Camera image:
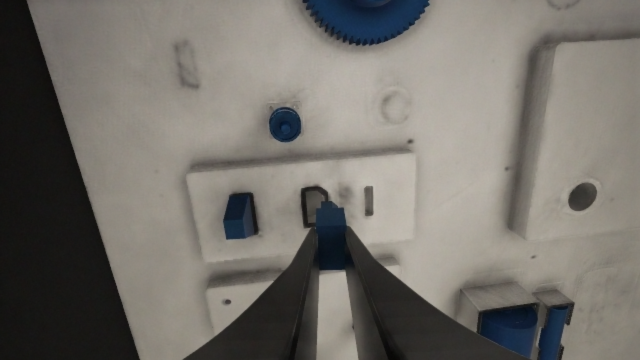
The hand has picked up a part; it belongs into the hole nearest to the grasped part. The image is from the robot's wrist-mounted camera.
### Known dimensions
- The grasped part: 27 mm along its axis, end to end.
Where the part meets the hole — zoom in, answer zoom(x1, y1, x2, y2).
zoom(270, 160, 380, 270)
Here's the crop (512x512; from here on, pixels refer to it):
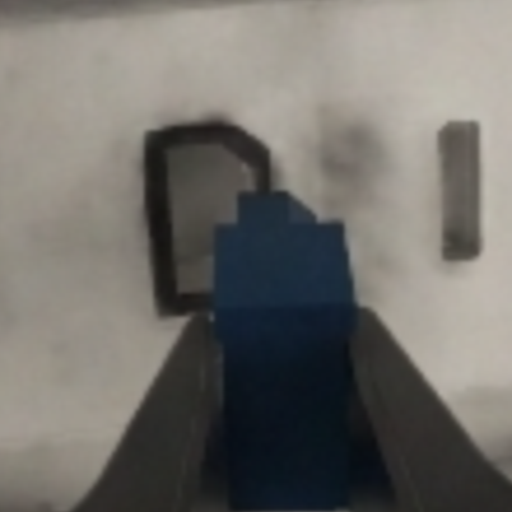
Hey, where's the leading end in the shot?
(278, 263)
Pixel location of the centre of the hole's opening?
(213, 218)
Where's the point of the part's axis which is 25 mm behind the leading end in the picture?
(287, 401)
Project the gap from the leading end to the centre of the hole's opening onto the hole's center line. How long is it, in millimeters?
14 mm
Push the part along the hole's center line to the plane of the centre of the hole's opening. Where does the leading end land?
(259, 211)
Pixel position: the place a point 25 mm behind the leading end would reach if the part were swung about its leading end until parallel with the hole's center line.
(321, 383)
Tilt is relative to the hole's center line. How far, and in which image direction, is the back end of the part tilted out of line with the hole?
8° to the left
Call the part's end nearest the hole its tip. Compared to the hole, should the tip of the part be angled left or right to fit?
Left.
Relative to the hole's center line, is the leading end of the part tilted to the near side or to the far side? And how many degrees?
near side, 2 degrees
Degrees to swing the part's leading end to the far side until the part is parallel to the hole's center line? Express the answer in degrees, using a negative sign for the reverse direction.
+2
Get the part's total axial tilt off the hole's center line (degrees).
8 degrees
